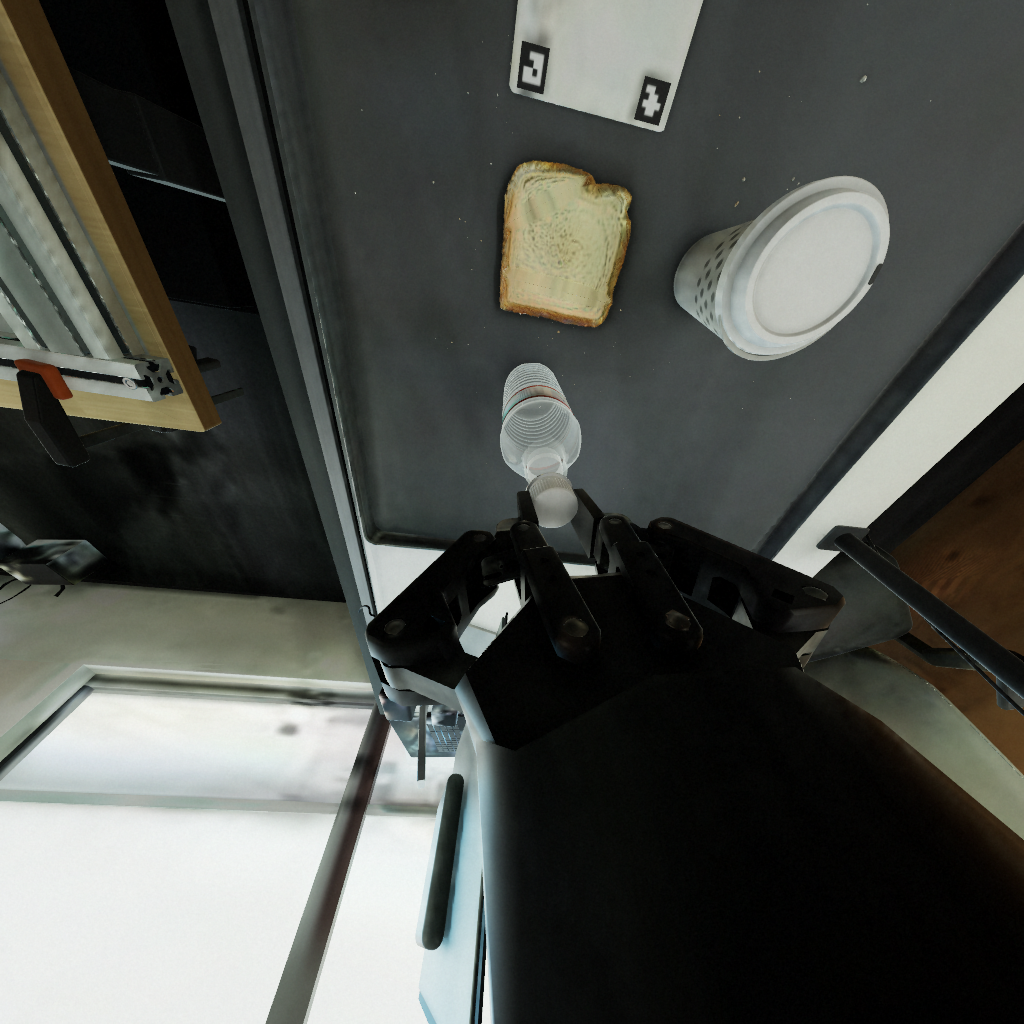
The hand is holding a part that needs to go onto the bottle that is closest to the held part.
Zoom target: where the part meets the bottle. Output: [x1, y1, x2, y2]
[490, 450, 590, 550]
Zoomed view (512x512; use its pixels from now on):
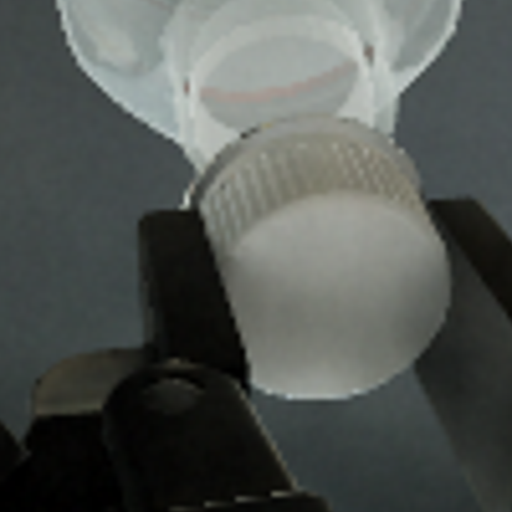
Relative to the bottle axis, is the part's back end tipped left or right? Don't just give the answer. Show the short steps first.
Leading end at (300, 223)
10 mm back along its center line: (319, 272)
If it were straight, that would be at (308, 275)
The difference has a component of 10.7 px right
At about 9.62 px/mm, that's 10.7 / 9.62 = 1.1 mm
Its back end leans asin(1.1 / 10) = 6° that way, so its leading end points left
Answer: right
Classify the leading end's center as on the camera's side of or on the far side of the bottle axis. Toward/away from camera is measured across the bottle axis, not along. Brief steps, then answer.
Leading end at (300, 223), bottle at (283, 117)
Gap along the axis ≈ 21.5 mm
Pushed straight on, it lands at (285, 126)
Its miss has a component of 9.0 px away from the camera
Scale that way ≈ 7.21 px/mm
Offset = 9.0 / 7.21 = 1.2 mm
Answer: far side
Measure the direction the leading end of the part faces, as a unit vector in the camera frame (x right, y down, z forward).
[-0.09, -0.56, 0.83]
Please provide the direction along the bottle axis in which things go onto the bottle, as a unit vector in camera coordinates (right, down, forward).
[0.01, -0.60, 0.80]
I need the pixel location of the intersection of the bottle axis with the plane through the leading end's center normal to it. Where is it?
(298, 214)
